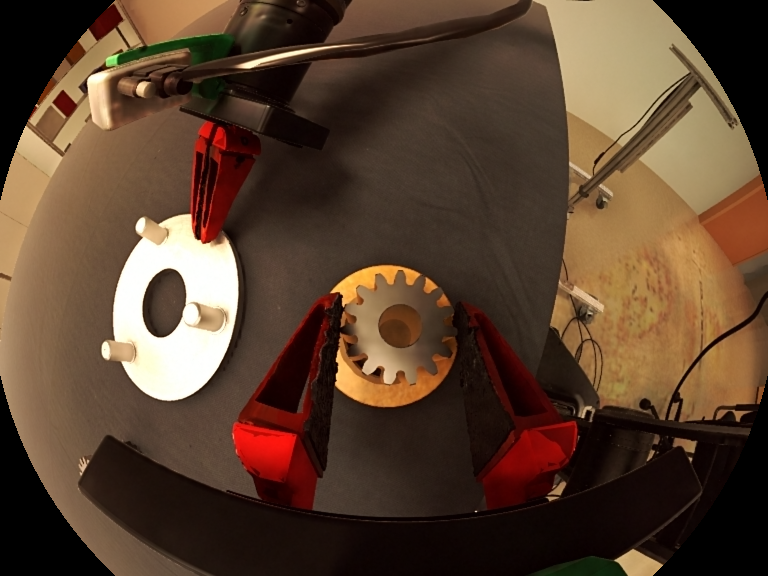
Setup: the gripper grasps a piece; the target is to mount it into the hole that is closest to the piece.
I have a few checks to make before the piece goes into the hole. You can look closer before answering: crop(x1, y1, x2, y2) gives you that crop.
crop(300, 260, 470, 430)
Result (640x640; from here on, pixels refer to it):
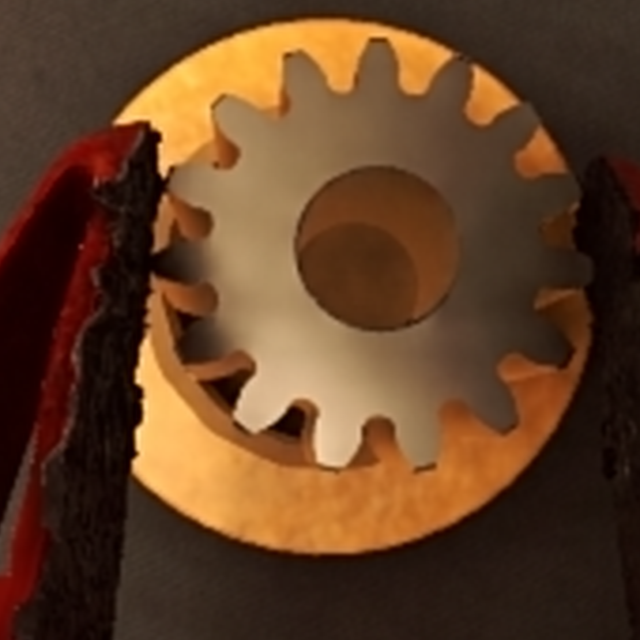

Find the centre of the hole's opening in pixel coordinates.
[327, 281]

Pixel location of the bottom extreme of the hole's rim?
[327, 448]

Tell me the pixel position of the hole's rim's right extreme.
[493, 279]

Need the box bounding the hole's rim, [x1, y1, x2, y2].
[161, 120, 490, 446]

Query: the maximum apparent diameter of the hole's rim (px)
330 px

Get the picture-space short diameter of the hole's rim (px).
325 px

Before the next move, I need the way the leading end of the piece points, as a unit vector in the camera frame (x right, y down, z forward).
[-0.06, 0.31, 0.95]

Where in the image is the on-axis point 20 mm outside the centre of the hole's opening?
[328, 268]

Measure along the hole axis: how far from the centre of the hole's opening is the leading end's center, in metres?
Can't tell exactly when looking along the axis: roughly 0.0020 to 0.0170 m. A side view would help.

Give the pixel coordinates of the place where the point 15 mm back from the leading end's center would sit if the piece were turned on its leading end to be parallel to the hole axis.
[358, 276]

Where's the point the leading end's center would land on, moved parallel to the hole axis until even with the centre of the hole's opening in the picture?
[350, 293]

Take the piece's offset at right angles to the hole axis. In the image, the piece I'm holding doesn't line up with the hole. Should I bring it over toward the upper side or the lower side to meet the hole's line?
upper

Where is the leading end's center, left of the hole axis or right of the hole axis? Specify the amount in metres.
Right, 0.0031 m

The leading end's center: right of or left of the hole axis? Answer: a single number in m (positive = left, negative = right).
-0.0031

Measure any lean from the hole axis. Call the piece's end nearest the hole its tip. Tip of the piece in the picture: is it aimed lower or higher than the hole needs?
lower

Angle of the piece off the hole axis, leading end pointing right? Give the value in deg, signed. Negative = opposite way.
-4
